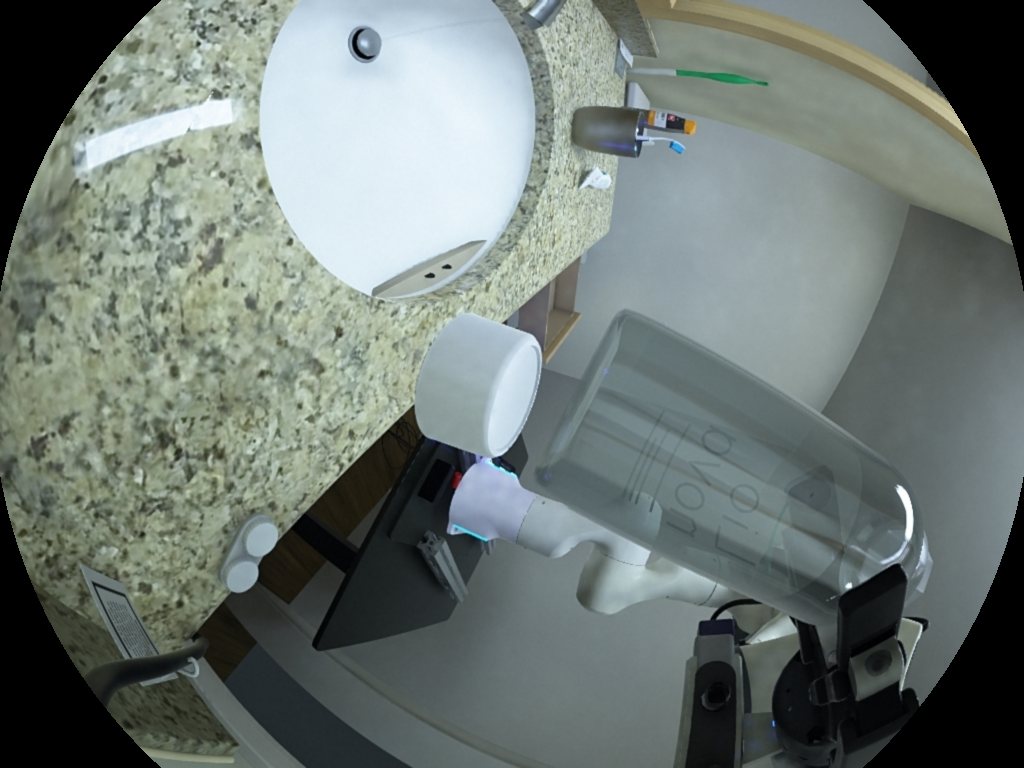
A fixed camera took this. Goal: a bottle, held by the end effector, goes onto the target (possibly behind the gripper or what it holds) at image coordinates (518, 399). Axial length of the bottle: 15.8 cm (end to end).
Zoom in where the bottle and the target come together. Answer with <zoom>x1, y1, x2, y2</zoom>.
<zoom>410, 90, 950, 630</zoom>
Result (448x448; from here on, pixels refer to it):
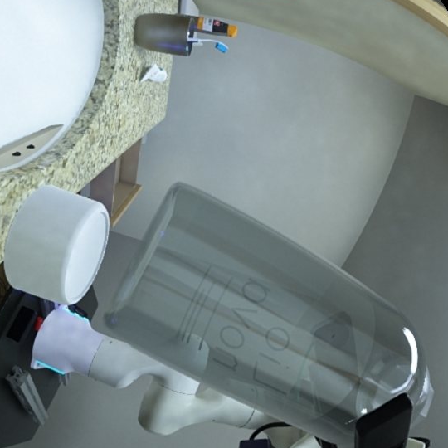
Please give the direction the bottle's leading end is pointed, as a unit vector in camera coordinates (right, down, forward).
[-0.86, -0.46, 0.22]
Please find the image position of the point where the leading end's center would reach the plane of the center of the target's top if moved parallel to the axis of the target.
(104, 241)
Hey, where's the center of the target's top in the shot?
(89, 256)
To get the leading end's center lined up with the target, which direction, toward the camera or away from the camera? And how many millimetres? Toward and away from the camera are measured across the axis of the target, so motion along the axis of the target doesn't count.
10.2 mm toward
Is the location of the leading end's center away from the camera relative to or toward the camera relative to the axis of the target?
Away
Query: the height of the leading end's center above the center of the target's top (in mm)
12.8
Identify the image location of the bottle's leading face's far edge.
(141, 254)
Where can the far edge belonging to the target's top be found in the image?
(103, 259)
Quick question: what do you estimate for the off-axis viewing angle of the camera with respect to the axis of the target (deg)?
73
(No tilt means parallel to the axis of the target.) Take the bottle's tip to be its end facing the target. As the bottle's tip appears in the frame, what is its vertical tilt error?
Tip tilted up
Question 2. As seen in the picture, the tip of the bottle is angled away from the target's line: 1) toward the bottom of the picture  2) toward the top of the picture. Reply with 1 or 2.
2
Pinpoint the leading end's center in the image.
(139, 252)
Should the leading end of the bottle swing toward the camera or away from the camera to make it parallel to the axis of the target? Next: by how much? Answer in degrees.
6° away
